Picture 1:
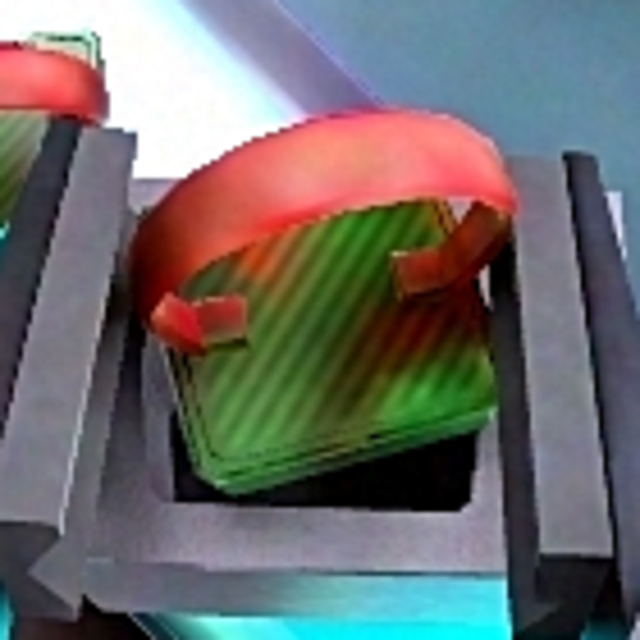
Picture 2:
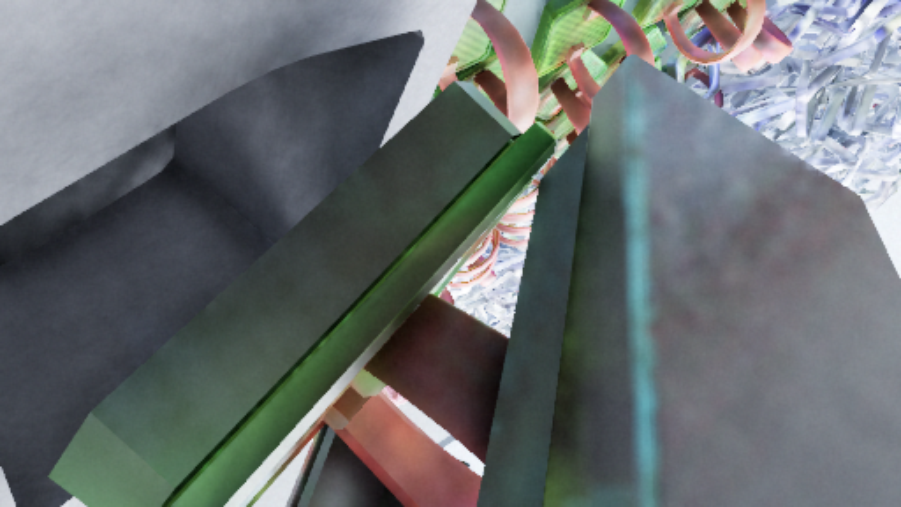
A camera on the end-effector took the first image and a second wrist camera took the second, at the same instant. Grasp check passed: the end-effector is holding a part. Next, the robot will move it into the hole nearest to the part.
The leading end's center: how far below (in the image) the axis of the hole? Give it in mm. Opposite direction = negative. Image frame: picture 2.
-2.6
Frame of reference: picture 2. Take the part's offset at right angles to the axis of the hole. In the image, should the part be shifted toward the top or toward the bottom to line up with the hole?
Toward the bottom
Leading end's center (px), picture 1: (319, 329)
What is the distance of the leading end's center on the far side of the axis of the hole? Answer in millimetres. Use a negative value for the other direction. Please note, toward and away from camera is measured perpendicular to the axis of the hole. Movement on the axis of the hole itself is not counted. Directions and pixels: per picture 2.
2.1
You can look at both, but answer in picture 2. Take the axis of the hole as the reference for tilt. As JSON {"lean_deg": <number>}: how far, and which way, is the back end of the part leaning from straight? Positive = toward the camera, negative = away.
{"lean_deg": -4}
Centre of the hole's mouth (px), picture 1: (316, 364)
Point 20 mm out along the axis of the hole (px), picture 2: (383, 423)
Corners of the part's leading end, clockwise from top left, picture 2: (14, 468), (481, 47), (389, 247), (160, 482)
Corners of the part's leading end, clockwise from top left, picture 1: (134, 241), (424, 173), (513, 420), (202, 505)
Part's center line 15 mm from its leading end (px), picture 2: (404, 407)
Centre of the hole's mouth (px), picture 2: (224, 284)
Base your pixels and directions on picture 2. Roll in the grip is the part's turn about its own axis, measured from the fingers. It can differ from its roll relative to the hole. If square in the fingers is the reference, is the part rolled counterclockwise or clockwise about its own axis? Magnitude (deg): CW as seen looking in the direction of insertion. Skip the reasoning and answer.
19° counterclockwise
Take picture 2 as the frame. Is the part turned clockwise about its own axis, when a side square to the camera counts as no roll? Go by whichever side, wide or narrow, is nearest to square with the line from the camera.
Yes
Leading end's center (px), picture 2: (290, 305)
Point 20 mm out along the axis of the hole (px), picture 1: (309, 312)
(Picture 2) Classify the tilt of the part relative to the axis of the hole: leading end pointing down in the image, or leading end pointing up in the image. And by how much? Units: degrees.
1° up
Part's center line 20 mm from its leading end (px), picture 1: (323, 269)
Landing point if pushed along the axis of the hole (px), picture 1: (320, 344)
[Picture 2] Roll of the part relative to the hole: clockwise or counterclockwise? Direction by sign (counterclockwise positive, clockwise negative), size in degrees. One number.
19
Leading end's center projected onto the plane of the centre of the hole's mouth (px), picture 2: (249, 269)
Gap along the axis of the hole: 5.6 mm
